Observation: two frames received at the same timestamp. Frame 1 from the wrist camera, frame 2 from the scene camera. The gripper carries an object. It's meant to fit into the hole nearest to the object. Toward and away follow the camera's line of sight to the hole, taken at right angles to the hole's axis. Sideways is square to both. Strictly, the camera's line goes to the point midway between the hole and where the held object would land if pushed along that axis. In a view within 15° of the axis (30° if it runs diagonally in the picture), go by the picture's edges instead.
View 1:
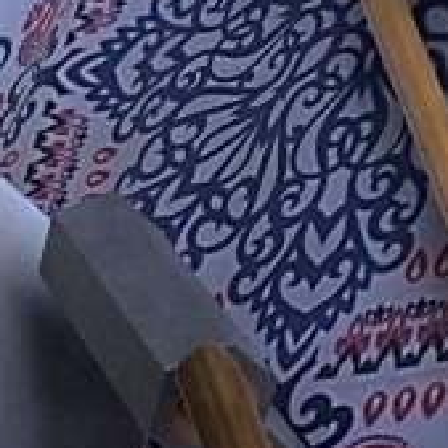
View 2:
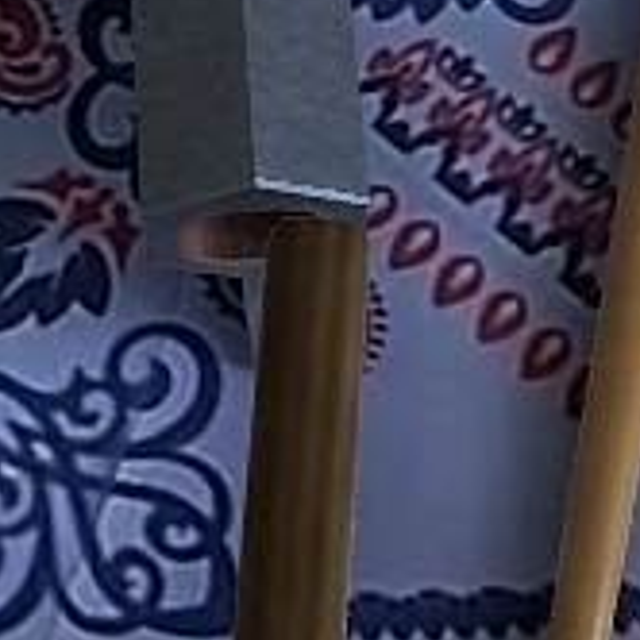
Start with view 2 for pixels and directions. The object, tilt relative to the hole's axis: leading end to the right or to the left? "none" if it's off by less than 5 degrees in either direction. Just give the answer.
right

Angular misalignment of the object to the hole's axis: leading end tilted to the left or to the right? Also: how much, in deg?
right, 8 degrees

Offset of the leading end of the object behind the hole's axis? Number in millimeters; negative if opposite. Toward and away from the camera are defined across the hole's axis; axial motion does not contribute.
-8.0

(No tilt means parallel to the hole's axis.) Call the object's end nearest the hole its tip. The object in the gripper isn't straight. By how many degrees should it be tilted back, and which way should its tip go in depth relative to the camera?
5°, tip toward the camera

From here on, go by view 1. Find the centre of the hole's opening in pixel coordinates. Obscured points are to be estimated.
[213, 408]

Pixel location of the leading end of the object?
[204, 366]

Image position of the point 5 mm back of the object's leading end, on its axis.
[213, 389]

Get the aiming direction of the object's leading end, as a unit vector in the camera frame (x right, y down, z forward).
[-0.30, -0.67, 0.68]

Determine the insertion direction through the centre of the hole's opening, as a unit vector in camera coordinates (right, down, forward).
[-0.45, -0.60, 0.66]

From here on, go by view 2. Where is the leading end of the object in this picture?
[319, 234]

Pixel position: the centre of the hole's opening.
[256, 236]

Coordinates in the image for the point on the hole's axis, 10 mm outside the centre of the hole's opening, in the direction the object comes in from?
[265, 364]

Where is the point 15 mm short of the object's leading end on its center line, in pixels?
[304, 438]

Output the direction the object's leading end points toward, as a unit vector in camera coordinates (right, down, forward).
[0.07, -0.90, 0.43]

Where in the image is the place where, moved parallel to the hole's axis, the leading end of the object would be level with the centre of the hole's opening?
[315, 189]

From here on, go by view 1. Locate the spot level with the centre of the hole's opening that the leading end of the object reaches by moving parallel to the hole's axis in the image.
[194, 352]

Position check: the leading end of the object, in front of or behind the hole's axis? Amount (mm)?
in front, 8.9 mm

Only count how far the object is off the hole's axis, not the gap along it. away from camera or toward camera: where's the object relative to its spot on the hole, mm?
toward camera, 8.9 mm
